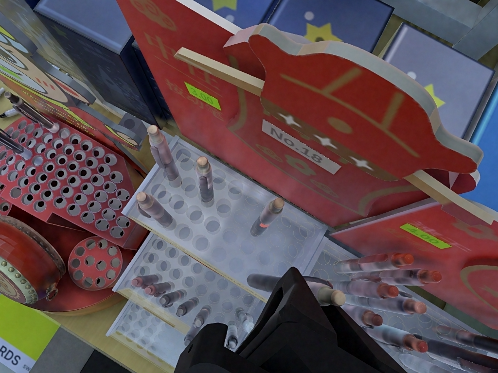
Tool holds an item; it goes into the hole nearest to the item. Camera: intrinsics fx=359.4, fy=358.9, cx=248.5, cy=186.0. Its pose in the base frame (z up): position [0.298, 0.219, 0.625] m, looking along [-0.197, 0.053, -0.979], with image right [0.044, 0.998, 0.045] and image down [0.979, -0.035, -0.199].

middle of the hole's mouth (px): (255, 276)
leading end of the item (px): (248, 279)
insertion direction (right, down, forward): [-0.04, 0.20, 0.98]
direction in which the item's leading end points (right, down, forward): [-0.26, 0.19, 0.95]
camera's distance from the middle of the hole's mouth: 29.4 cm
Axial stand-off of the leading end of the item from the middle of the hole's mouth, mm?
Hard to tell from nearly end-on: about 0 to 27 mm. A look from the side would settle it.
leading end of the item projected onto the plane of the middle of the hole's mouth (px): (248, 279)
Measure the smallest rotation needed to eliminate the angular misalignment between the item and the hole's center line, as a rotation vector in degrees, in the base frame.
[12, -1, 0]
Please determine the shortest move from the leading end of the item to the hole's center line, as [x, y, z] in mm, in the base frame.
[-1.6, 5.5, 0.0]
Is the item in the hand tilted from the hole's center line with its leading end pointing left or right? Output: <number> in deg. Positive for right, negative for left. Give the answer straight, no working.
-12
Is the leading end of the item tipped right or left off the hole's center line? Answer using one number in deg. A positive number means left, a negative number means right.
12
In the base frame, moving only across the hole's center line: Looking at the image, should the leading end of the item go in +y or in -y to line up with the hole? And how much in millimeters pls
+y, 5 mm
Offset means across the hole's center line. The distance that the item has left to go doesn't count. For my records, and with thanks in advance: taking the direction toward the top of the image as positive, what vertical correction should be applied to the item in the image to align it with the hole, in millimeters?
+2 mm
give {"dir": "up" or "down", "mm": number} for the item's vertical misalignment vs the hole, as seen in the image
{"dir": "down", "mm": 2}
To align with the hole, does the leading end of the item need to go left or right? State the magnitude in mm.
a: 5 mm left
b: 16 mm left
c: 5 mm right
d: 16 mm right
c
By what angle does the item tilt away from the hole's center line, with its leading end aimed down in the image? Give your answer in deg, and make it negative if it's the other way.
0
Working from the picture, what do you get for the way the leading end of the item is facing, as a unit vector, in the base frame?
[-0.01, -0.21, -0.98]
